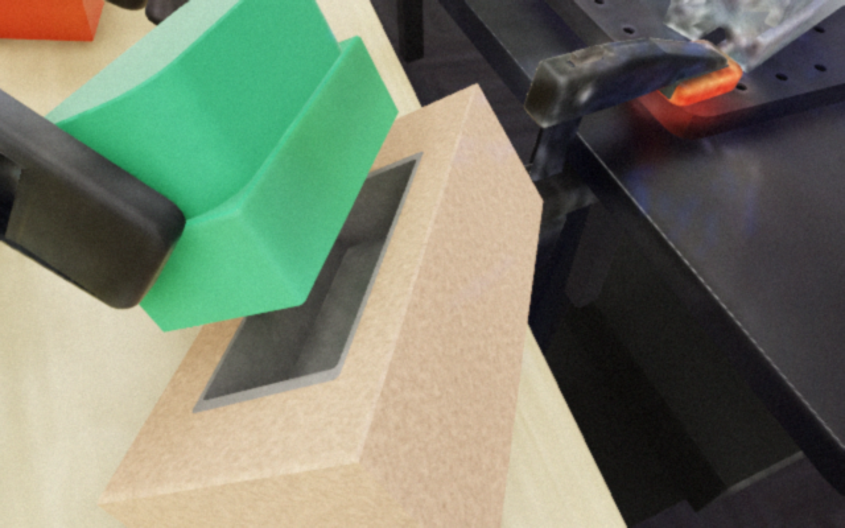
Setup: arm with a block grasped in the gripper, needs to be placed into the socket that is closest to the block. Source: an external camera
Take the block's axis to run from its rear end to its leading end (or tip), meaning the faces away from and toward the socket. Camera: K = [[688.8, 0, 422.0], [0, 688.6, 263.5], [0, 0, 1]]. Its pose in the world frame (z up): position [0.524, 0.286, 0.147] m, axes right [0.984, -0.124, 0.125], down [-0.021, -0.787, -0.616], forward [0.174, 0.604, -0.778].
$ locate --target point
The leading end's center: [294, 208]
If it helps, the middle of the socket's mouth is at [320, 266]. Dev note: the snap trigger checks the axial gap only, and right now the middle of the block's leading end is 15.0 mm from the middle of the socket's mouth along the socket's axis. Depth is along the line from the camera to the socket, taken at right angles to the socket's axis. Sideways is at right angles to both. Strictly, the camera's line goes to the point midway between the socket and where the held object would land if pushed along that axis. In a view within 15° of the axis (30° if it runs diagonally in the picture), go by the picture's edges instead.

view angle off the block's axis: 67 degrees
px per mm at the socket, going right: 4.7
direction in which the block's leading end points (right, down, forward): [0.41, 0.74, 0.53]
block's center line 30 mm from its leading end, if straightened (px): [193, 82]
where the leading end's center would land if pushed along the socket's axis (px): [336, 261]
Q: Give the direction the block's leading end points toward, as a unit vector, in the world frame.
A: [0.49, -0.31, -0.82]
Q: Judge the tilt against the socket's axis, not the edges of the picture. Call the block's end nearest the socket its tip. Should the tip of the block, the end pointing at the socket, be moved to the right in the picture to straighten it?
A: Yes
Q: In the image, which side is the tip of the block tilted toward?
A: Left
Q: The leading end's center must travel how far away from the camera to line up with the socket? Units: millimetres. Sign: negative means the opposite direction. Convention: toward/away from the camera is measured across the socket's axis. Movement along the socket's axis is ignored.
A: 2.7
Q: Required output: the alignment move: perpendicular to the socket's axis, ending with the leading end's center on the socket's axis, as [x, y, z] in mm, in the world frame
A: [-3.2, 0.7, -2.7]
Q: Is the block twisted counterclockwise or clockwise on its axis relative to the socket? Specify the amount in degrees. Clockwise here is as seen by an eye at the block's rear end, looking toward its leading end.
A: 0 degrees
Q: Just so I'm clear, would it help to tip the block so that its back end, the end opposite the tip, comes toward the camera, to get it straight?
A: No
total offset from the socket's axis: 4.3 mm
